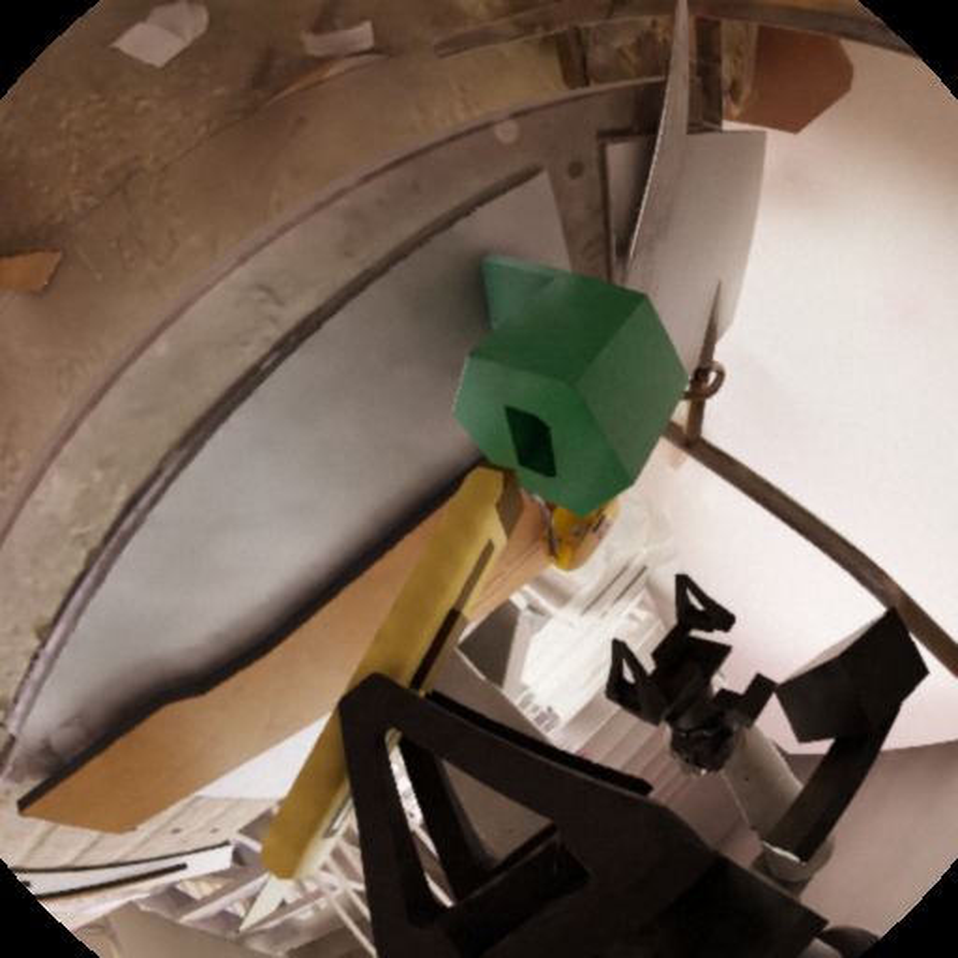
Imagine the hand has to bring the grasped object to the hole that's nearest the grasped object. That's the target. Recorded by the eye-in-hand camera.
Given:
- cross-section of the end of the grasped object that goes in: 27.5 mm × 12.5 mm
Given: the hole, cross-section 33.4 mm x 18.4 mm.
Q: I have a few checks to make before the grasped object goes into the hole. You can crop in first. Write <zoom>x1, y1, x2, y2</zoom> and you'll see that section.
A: <zoom>200, 310, 650, 760</zoom>
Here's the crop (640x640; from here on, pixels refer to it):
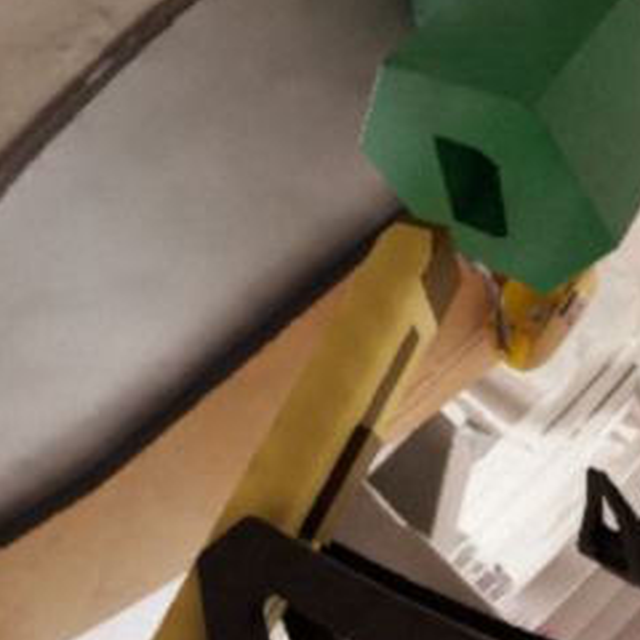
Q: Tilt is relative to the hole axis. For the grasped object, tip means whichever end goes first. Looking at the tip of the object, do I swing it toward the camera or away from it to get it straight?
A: Toward
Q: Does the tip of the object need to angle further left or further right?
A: Further right
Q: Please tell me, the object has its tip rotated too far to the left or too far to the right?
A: Too far to the left.
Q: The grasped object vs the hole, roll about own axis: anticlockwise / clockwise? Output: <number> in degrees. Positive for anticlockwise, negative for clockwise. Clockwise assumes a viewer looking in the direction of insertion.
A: -1
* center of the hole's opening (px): [472, 191]
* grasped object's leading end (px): [433, 248]
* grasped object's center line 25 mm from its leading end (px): [385, 335]
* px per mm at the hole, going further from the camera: 2.0
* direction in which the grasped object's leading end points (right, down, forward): [0.44, -0.77, 0.46]
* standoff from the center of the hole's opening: 20 mm
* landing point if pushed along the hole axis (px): [477, 192]
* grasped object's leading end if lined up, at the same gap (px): [428, 246]
